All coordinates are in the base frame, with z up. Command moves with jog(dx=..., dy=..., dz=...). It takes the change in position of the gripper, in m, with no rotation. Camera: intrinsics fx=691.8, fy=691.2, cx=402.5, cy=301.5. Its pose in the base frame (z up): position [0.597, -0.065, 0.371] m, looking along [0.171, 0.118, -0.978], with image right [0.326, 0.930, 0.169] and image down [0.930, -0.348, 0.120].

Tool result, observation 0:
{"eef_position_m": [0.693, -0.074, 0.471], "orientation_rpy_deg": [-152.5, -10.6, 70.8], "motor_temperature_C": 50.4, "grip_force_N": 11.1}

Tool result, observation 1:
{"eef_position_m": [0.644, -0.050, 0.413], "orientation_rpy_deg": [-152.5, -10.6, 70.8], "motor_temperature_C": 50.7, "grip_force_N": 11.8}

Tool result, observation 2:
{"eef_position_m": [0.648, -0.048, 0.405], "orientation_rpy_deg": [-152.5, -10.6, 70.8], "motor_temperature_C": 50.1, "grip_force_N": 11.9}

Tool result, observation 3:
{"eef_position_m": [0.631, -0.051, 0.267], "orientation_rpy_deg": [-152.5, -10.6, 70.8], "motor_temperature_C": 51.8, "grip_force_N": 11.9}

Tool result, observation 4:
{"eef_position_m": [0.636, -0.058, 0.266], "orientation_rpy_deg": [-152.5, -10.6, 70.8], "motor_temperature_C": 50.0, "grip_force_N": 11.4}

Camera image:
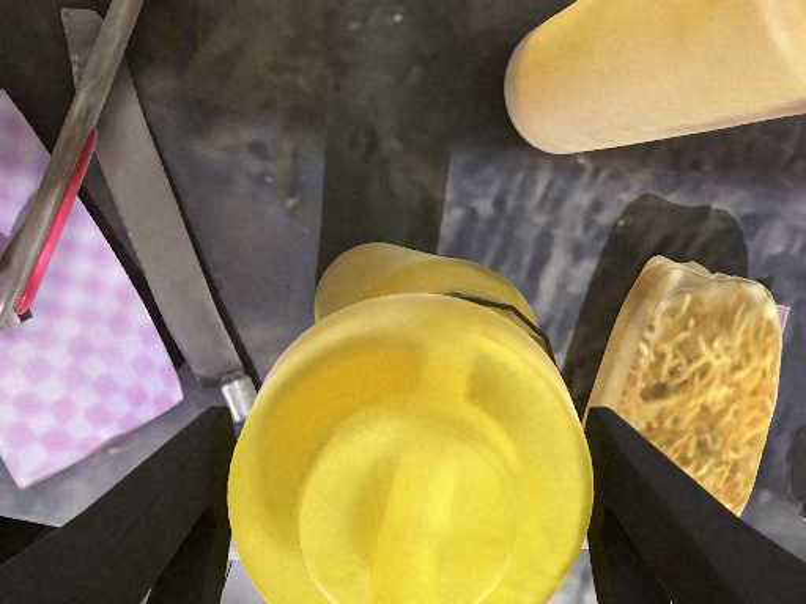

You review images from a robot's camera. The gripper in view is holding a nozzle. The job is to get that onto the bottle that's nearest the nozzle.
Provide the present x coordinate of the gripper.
0.636

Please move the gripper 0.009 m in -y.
jog(dx=0.000, dy=-0.009, dz=0.000)

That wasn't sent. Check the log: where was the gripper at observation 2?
[0.648, -0.048, 0.405]

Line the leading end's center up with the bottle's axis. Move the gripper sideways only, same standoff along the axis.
jog(dx=0.015, dy=0.024, dz=0.000)
